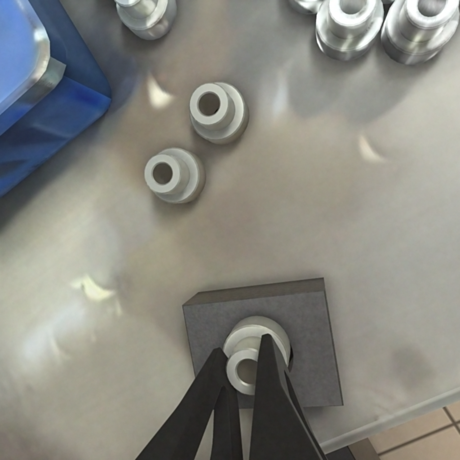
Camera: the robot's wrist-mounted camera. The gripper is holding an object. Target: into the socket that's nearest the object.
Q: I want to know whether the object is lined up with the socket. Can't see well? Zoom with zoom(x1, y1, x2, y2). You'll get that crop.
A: zoom(200, 240, 380, 420)
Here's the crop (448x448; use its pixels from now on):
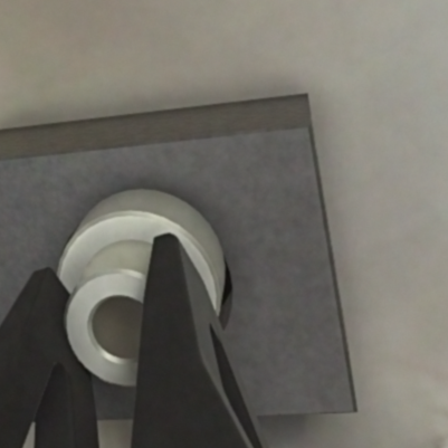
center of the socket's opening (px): (143, 286)
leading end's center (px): (146, 264)
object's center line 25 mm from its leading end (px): (123, 326)
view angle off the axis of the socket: 26°
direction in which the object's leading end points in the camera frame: [0.23, -0.08, 0.97]
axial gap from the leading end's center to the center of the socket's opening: 2.0 mm
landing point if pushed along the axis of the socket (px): (148, 260)
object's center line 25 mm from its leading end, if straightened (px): (123, 327)
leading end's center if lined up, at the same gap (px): (141, 291)
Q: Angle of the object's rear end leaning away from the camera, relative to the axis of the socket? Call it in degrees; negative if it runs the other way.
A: 0
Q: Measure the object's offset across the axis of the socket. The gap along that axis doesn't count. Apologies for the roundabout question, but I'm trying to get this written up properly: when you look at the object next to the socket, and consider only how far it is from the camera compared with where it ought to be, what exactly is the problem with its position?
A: It's too close to the camera
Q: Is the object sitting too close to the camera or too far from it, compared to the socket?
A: Too close
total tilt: 0°
